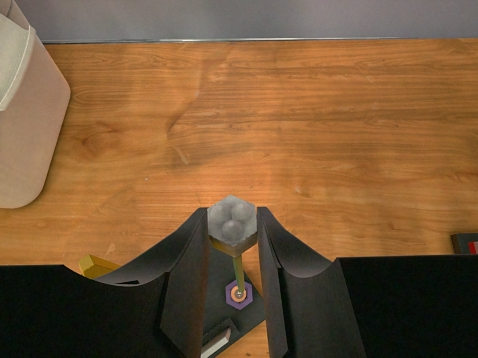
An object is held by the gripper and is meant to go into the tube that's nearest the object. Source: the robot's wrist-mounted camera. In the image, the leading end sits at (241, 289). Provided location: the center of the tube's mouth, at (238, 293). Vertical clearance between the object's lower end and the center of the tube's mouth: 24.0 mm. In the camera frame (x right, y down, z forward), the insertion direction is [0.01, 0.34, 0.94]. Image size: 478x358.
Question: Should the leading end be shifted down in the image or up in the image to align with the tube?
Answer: Down
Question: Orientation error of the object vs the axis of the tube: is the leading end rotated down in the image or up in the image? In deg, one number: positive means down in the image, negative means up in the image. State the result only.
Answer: 10
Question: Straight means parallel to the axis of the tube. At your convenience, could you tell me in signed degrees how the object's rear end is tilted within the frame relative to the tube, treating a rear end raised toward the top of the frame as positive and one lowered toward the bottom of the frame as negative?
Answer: +10°
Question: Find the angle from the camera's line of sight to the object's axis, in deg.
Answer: 11°
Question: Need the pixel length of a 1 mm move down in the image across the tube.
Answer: 1.3
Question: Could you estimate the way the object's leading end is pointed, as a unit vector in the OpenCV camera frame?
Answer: [0.03, 0.49, 0.87]
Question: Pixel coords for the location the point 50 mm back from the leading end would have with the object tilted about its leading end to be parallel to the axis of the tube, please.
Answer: (241, 288)
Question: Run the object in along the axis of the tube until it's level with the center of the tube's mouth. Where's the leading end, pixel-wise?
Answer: (241, 290)
